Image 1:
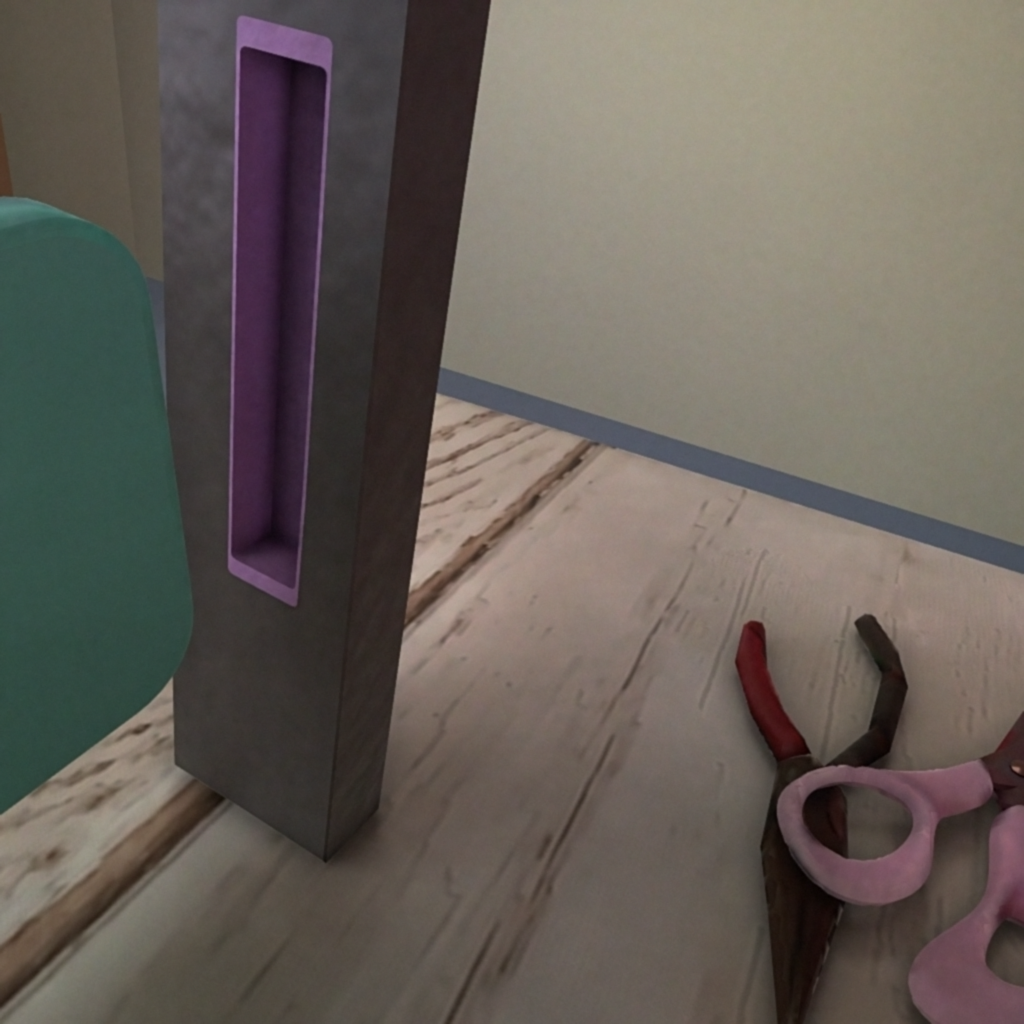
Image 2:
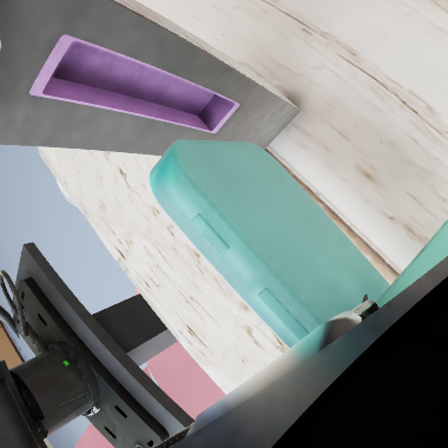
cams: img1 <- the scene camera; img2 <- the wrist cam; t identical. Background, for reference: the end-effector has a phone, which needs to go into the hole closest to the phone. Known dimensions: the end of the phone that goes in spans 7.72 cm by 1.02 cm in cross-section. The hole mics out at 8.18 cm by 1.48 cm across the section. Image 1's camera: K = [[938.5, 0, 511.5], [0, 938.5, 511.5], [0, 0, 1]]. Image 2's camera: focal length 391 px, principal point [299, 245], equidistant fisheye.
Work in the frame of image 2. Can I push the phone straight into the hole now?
Not yet. Tilt the phone's rear end 7° to the near side, pivoting on its leading end. Move the phone 13.0 mm to the near side. Then push it straight in.

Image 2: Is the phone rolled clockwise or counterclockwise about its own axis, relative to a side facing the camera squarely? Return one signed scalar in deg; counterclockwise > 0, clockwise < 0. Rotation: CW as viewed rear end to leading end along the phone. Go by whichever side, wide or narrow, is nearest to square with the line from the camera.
18

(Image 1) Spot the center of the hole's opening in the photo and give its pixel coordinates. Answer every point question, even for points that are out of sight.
[271, 353]

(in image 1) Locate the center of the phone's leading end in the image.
[153, 459]

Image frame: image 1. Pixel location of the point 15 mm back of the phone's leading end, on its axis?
[60, 508]

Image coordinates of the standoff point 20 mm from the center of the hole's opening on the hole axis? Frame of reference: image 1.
[168, 390]

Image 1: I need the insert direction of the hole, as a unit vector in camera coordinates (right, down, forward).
[0.49, -0.38, 0.79]

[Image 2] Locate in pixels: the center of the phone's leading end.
[212, 151]

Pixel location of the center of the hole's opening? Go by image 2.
[162, 97]

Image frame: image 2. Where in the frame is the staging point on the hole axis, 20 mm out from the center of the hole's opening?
[200, 139]

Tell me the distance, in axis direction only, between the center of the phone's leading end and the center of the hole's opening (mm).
19.5

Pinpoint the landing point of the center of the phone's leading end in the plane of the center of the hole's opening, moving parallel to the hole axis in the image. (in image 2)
[177, 113]

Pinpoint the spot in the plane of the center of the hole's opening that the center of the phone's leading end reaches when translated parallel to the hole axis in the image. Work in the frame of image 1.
[250, 418]
